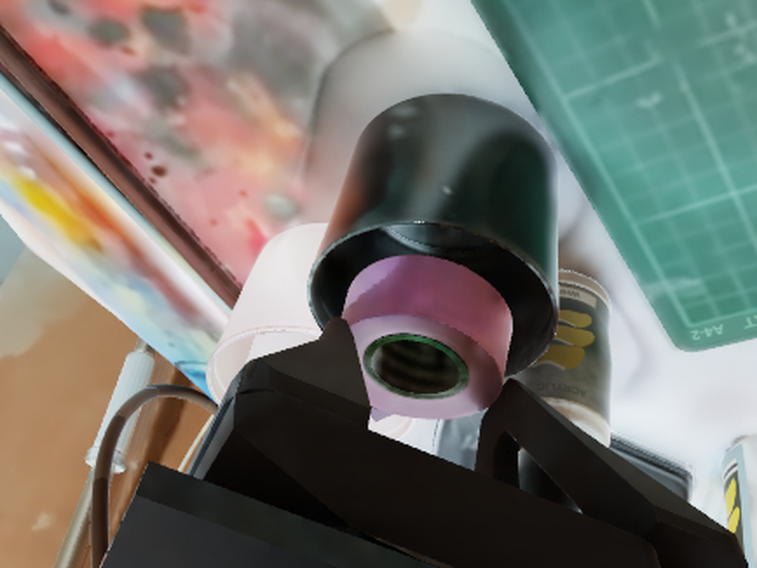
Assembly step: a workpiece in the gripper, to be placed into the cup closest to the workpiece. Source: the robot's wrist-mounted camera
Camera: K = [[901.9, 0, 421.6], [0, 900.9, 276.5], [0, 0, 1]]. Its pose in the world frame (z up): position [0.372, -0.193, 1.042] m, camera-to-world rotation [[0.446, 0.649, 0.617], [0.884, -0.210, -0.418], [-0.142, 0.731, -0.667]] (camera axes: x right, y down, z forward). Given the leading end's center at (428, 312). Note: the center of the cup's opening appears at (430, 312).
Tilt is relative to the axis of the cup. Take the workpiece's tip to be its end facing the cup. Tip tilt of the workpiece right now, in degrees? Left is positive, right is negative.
-1.6°
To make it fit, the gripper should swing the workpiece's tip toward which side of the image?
Left
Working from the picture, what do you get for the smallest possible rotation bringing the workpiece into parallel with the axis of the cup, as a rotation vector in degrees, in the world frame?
[-2, 0, 0]
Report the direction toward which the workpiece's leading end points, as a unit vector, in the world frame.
[0.00, 0.03, -1.00]
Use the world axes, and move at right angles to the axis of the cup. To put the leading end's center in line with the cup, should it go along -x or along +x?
+x
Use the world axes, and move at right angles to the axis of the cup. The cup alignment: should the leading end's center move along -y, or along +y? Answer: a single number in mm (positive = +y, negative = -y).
-2.4
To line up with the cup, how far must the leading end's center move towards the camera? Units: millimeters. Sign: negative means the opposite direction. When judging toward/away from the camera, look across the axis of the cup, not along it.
-5.2
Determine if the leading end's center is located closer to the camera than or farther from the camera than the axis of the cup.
closer
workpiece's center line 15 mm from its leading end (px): (418, 360)
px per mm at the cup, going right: 3.9
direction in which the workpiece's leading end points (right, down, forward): [0.17, -0.74, 0.66]
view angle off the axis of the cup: 50.3°
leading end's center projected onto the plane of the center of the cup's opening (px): (431, 299)
